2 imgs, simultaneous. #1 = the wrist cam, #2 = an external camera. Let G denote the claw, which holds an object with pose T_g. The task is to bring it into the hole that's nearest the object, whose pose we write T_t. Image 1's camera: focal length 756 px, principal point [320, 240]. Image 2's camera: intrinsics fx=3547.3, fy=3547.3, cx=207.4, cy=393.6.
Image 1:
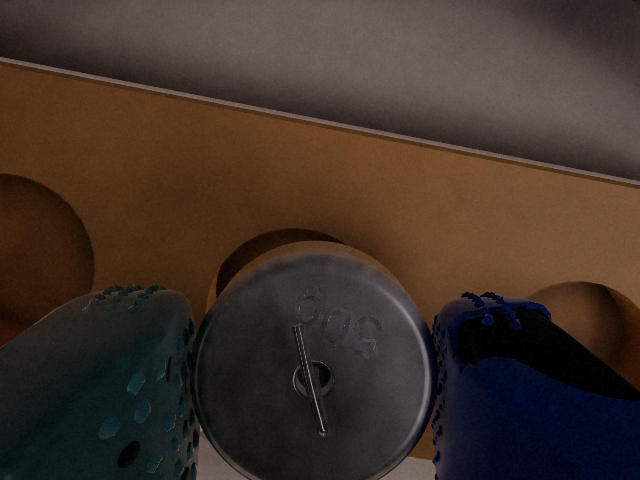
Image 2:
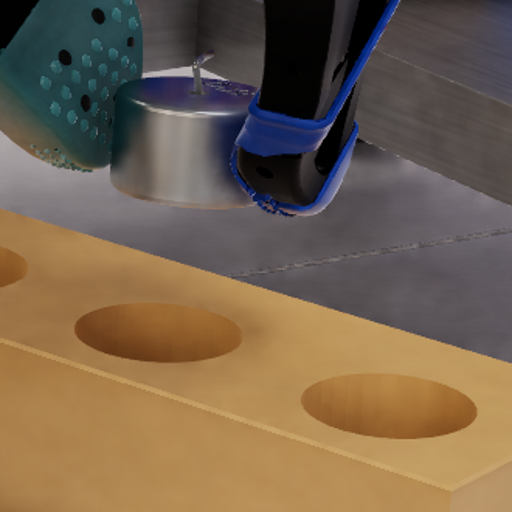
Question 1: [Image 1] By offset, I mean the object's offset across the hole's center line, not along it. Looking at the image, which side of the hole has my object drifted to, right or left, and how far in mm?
Right, 2.7 mm

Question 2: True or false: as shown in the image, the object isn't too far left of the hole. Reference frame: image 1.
True

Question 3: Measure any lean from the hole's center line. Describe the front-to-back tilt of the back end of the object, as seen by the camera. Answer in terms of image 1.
Leaning toward the camera

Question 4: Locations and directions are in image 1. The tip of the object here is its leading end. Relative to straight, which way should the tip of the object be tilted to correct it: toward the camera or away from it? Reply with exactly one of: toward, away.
toward

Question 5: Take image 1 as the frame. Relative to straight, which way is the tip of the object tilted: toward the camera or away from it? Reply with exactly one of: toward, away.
away

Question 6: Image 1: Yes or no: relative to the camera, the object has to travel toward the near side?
No

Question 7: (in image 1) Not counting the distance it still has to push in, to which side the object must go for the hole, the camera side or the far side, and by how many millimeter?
To the far side, 2.9 mm.
